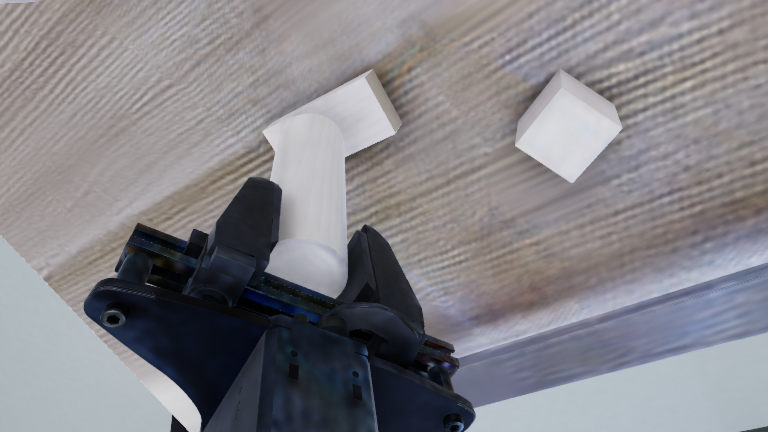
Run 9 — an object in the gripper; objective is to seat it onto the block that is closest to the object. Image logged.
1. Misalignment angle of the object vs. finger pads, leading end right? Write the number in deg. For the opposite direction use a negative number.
0.1

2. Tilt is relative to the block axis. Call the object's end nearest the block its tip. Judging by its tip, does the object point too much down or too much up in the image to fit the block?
up

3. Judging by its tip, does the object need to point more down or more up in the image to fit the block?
down

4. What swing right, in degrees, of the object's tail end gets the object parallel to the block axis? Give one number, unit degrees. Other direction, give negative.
-18.3

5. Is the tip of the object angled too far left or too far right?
Too far left

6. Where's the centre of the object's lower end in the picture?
(311, 143)

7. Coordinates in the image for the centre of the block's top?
(326, 132)

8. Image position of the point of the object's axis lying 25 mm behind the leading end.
(309, 171)

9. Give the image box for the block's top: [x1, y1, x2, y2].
[261, 76, 396, 181]

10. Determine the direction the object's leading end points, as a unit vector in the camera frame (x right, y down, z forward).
[-0.07, -0.56, 0.82]

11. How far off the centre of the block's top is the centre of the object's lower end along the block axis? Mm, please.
14.5 mm

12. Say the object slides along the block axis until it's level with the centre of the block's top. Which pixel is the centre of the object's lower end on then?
(322, 132)

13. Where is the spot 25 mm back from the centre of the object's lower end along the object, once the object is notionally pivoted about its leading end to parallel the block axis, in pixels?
(289, 166)

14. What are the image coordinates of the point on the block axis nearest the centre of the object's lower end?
(315, 144)

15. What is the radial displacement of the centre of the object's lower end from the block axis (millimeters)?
2.2
